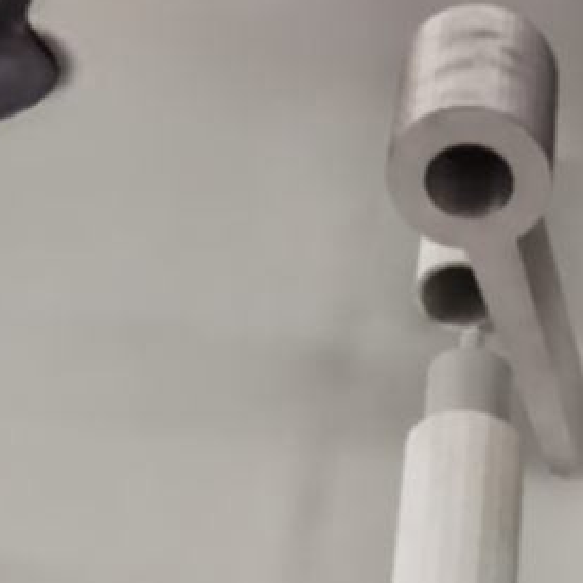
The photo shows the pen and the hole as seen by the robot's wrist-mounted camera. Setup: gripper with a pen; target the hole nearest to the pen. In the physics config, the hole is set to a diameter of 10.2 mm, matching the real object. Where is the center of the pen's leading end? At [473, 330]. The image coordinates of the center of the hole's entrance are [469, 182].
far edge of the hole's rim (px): [465, 219]
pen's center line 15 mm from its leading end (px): [465, 441]
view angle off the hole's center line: 35.0°
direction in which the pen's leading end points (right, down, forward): [0.06, -0.85, 0.52]
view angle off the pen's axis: 48.0°
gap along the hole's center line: 23.6 mm
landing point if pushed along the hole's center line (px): [485, 198]
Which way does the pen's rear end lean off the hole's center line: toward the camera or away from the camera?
away
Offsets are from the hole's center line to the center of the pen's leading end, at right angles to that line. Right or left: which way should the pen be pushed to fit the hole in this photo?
It should be pushed to the left.
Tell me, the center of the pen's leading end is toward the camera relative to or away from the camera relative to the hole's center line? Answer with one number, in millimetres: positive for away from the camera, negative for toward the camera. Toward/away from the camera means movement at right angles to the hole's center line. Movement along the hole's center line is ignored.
+2.0
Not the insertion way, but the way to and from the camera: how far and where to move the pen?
2.0 mm closer to the camera
